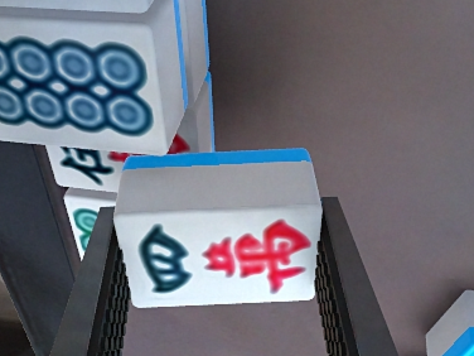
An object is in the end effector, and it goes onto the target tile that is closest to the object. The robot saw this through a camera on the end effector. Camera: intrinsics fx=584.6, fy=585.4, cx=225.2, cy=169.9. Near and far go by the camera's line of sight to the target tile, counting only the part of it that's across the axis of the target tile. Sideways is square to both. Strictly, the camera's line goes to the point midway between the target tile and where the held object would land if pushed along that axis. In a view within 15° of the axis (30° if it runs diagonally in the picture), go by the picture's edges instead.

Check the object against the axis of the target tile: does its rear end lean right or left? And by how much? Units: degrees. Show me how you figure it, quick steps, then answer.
Leading end at (219, 197)
20 mm back along its center line: (220, 247)
If it were straight, that would be at (204, 247)
The difference has a component of 14.3 px right
At about 3.7 px/mm, that's 14.3 / 3.7 = 3.9 mm
Its rear end leans asin(3.9 / 20) = 11° that way, so its leading end points left
Final answer: Right, 11 degrees
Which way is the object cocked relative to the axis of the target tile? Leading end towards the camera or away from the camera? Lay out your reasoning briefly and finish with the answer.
Leading end at (219, 197)
20 mm back along its center line: (220, 247)
If it were straight, that would be at (204, 247)
The difference has a component of 4.9 px towards the camera
At about 2.47 px/mm, that's 4.9 / 2.47 = 2.0 mm
Its rear end leans asin(2.0 / 20) = 6° that way, so its leading end points away from the camera
Final answer: Away
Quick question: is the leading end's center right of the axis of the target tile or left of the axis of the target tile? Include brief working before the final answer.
Leading end at (219, 197), target tile at (119, 152)
Gap along the axis ≈ 11.5 mm
Pushed straight on, it lands at (226, 171)
Its miss has a component of 106.6 px right
Scale that way ≈ 3.21 px/mm
Offset = 106.6 / 3.21 = 33.2 mm
Final answer: Right
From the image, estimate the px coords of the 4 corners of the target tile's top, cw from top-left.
(28, 96), (195, 111), (202, 204), (55, 187)
